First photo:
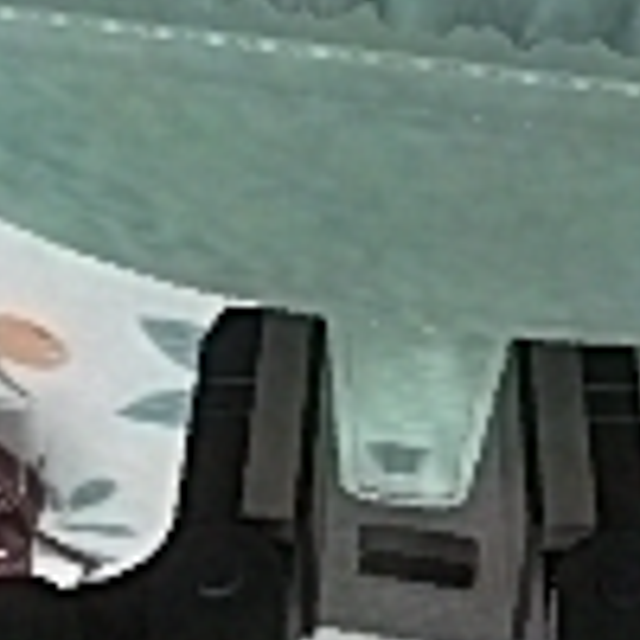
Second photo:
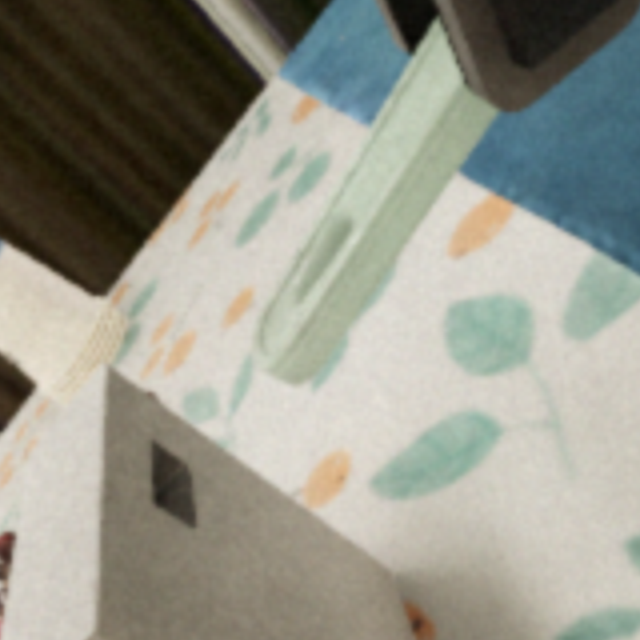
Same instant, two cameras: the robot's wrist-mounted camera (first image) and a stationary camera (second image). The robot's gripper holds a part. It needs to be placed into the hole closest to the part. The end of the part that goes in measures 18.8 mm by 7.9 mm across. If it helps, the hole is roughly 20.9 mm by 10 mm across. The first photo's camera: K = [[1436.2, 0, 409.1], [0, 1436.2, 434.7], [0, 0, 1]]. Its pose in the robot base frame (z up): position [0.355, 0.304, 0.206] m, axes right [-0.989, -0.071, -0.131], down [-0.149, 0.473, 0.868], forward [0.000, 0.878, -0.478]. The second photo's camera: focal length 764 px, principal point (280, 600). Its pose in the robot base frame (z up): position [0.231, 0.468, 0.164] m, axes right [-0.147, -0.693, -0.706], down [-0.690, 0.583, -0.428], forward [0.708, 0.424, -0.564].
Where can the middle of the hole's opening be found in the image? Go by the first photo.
(417, 555)
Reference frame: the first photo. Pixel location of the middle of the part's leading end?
(405, 480)
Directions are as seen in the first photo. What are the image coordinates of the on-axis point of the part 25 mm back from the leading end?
(413, 432)
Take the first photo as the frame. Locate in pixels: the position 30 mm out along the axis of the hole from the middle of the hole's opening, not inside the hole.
(432, 476)
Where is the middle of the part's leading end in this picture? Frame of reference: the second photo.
(271, 367)
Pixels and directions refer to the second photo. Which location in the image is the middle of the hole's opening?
(173, 483)
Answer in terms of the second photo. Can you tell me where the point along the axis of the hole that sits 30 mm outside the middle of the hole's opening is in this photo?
(284, 369)
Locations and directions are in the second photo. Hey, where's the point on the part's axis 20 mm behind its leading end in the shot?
(337, 266)
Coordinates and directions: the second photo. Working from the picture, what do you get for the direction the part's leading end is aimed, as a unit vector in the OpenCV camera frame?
[-0.54, 0.65, 0.53]
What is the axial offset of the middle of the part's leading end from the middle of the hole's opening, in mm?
27.7
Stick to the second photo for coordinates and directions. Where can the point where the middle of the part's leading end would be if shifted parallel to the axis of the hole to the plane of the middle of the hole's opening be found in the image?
(171, 470)
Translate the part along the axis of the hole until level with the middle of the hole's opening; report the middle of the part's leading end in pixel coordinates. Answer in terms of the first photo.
(394, 552)
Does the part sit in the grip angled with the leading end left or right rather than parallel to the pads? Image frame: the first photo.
left
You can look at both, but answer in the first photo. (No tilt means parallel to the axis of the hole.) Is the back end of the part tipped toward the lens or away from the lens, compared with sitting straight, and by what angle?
Toward the lens, 11.3°
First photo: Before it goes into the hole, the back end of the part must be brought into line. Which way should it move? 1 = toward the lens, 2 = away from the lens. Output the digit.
2
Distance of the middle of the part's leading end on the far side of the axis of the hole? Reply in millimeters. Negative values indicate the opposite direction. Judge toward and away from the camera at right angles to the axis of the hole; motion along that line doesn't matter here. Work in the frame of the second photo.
3.7
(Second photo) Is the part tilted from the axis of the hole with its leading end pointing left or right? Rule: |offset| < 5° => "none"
right
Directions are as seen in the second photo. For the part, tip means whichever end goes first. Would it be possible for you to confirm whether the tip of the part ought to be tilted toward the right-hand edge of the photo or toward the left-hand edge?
It ought to be tilted toward the left-hand edge.
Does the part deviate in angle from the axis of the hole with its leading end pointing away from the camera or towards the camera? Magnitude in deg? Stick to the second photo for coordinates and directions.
5.2° away
